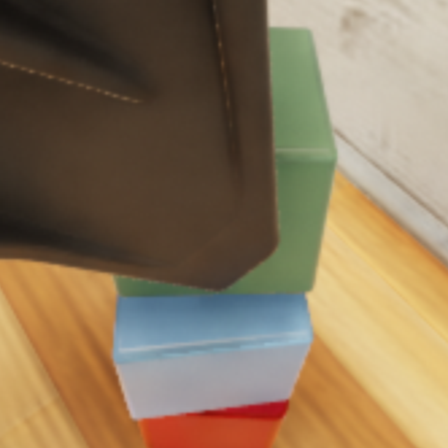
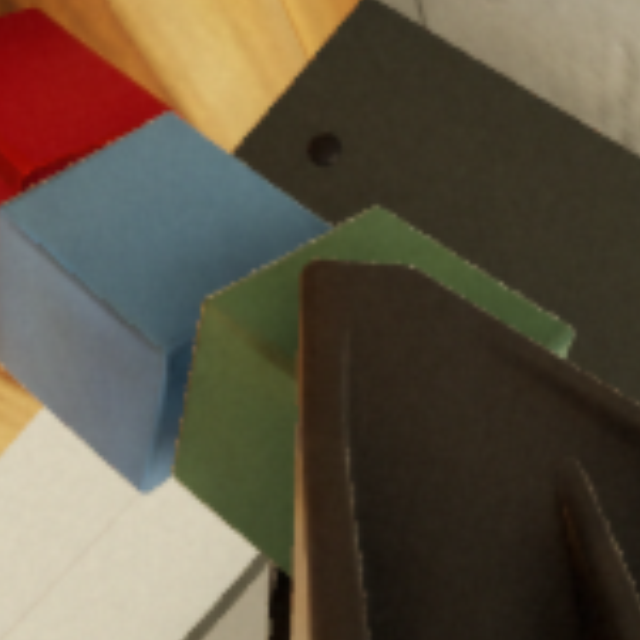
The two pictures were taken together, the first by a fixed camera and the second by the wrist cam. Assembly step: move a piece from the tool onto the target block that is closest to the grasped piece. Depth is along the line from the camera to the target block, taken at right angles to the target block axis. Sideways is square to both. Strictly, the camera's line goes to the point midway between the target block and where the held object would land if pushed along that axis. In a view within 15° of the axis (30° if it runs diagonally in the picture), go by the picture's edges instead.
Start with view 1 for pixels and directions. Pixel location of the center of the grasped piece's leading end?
(220, 221)

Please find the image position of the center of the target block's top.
(211, 259)

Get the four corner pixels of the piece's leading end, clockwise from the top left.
(144, 161), (298, 161), (314, 296), (115, 301)

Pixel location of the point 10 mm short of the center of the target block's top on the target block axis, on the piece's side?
(213, 224)

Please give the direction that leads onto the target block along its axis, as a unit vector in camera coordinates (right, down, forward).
[-0.12, 0.68, 0.72]

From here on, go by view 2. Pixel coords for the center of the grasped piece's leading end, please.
(272, 340)

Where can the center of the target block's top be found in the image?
(242, 369)

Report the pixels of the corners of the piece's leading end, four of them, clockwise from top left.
(198, 295), (377, 198), (330, 373), (165, 477)

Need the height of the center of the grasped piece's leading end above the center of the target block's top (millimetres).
2

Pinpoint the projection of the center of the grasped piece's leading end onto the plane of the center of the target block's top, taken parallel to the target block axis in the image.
(260, 330)

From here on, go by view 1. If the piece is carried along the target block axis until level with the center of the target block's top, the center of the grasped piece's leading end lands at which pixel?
(219, 227)

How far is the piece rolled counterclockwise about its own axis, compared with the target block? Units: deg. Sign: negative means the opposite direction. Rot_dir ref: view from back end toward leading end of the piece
-5

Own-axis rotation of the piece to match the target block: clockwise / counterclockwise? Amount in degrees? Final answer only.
5 deg counterclockwise

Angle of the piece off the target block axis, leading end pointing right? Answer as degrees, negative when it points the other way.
4

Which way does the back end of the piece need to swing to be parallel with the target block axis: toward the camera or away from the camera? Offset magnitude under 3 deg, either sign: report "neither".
toward

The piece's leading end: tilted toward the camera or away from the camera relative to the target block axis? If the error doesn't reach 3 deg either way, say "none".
toward

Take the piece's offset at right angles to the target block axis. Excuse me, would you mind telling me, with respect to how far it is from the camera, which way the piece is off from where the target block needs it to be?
Too far from the camera

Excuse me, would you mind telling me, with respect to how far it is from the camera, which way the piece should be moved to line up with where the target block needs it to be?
Nearer the camera
